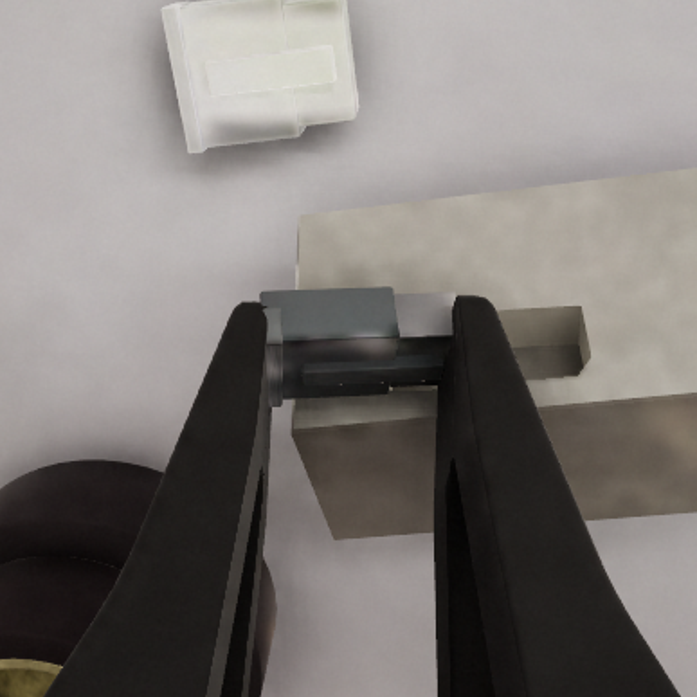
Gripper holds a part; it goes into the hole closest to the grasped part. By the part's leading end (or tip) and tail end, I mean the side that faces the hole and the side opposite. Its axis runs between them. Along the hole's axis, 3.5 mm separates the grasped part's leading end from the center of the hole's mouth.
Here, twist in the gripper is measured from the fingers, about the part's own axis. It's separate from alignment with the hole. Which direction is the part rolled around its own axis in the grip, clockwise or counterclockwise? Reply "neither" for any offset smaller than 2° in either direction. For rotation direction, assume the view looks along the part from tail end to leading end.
counterclockwise
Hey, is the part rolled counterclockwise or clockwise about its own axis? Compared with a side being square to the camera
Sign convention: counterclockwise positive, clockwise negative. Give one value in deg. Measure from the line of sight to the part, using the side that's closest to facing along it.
12
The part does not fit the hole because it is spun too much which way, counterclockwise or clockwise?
counterclockwise
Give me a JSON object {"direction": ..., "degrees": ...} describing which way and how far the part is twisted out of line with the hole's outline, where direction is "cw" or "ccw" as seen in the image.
{"direction": "ccw", "degrees": 4}
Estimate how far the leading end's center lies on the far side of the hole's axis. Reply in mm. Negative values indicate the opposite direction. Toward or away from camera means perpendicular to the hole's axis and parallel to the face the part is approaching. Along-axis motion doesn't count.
-3.5
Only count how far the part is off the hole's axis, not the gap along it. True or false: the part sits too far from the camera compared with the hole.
False
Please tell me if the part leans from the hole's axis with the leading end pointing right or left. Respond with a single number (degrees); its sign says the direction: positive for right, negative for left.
-12
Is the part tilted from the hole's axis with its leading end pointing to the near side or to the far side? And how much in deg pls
far side, 5°
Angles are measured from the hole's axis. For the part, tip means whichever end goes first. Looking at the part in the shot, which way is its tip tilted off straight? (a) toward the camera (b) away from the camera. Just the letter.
b
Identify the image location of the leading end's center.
[354, 377]
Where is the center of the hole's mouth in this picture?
[484, 347]
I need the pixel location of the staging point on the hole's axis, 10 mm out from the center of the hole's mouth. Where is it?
[480, 290]
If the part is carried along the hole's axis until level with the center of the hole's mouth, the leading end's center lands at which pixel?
[359, 395]
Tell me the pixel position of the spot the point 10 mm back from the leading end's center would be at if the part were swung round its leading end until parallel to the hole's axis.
[338, 320]
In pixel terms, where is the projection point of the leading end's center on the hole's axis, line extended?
[483, 328]
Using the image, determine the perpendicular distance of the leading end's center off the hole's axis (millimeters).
14.9 mm
